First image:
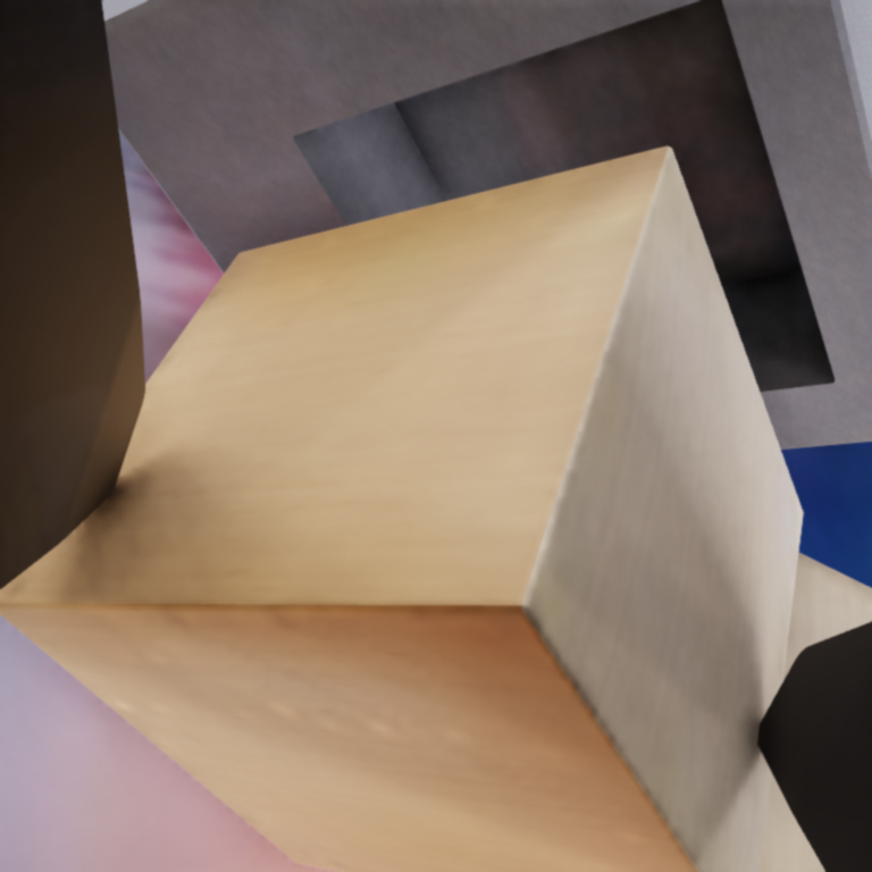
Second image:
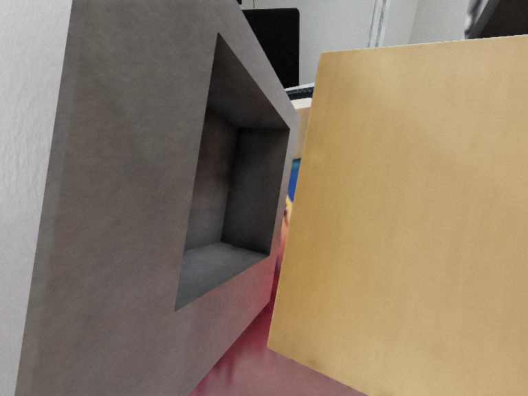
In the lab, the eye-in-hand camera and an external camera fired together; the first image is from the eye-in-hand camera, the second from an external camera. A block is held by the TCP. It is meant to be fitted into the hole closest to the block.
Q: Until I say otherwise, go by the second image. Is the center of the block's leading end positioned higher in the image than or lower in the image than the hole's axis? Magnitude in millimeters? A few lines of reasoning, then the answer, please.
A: Leading end at [314, 204], hole at [253, 186]
Gap along the axis ≈ 20.8 mm
Pushed straight in, it lands at [256, 195]
Its miss has a component of 8.0 px down in the image
Scale that way ≈ 2.84 px/mm
Offset = 8.0 / 2.84 = 2.8 mm
=> Lower, 2.8 mm
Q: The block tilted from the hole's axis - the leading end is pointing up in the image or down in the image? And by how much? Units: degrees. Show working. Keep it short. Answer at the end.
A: Leading end at [314, 204]
30 mm back along its center line: [425, 224]
If it were straight, that would be at [425, 222]
The difference has a component of 2.1 px down in the image
At about 3.68 px/mm, that's 2.1 / 3.68 = 0.6 mm
Its rear end leans asin(0.6 / 30) = 1° that way, so its leading end points up in the image
=> Up, 1 degree
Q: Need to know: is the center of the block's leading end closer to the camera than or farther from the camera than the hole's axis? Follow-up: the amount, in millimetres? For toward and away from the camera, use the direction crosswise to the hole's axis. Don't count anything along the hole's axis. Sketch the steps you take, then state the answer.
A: The second image: leading end at [314, 204], hole at [253, 186]
The first image: leading end at [523, 382], hole at [566, 260]
Let g be the gap along the axis, d the offset away from the second image's camera, and s the offset downward in the second image
s ≈ 2.8 mm
In the second image it looks 20.4 mm out along the axis: 0.9 g + 0.43 d - 0.01 s = 20.4
In the first image it looks 0.1 mm across the axis (right is positive): 0.62 d - 0.78 s = 0.1
Solving: g = 20.9 mm, d = 3.7 mm
=> Farther, 3.7 mm
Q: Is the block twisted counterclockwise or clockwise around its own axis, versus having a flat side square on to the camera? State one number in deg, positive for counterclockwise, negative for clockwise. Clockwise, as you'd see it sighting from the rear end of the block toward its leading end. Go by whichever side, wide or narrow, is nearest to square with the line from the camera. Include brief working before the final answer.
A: Across its leading end, its midline runs from [298, 294] to [331, 113]
Square to the camera, that would run from [298, 294] to [331, 113]
So it's rolled about 0°
=> 0
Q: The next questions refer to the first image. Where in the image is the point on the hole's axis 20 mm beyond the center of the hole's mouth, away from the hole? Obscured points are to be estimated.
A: [532, 355]
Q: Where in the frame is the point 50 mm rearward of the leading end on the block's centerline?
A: [394, 718]
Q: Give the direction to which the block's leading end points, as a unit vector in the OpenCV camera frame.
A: [0.32, -0.72, 0.61]
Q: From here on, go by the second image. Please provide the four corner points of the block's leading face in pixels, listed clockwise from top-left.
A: [319, 50], [336, 140], [312, 270], [265, 348]
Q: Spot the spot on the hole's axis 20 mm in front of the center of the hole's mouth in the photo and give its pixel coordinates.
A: [311, 195]
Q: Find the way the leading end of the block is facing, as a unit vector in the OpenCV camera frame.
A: [-0.91, -0.17, 0.37]
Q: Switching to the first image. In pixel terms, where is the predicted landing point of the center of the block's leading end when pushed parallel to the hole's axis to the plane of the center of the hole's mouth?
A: [558, 284]
